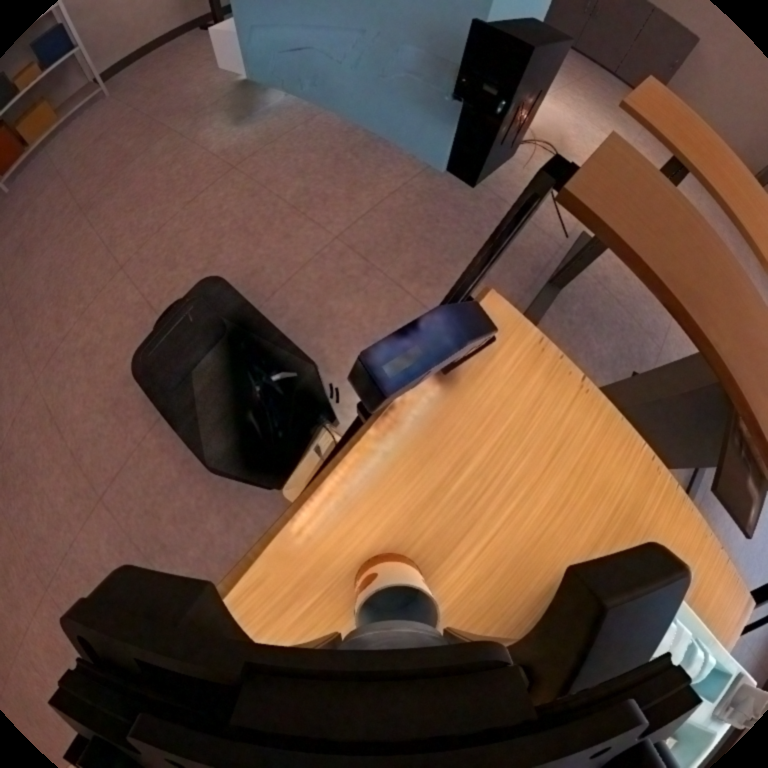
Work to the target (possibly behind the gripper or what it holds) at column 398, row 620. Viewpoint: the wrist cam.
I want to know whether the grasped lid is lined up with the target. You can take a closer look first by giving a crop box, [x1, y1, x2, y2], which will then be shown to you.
[320, 520, 510, 710]
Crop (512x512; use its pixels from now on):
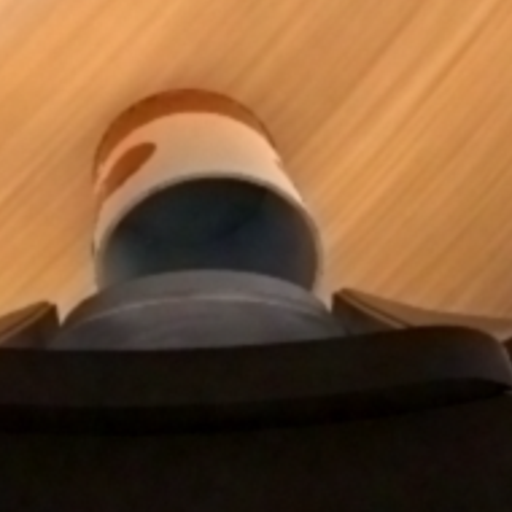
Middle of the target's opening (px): (210, 271)
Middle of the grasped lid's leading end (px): (196, 342)
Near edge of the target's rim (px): (190, 178)
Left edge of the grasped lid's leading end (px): (60, 350)
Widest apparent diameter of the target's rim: 217 px
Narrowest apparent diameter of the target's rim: 178 px
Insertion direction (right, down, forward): [-0.07, 0.20, 0.98]
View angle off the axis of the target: 28°
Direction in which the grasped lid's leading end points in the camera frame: [-0.02, -0.26, 0.97]
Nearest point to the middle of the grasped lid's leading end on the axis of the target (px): (239, 382)
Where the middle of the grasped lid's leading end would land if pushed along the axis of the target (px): (176, 235)
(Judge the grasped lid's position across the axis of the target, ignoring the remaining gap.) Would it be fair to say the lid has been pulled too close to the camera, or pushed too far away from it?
pulled
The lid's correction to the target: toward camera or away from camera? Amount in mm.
Away from camera, 9.4 mm.
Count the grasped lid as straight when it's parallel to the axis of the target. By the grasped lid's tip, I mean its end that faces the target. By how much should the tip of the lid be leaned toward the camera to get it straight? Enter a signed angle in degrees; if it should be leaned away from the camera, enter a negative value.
-26°
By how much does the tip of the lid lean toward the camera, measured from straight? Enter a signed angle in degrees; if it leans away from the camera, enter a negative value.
26°
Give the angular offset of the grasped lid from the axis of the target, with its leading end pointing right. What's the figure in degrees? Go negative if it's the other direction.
7
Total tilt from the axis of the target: 27°
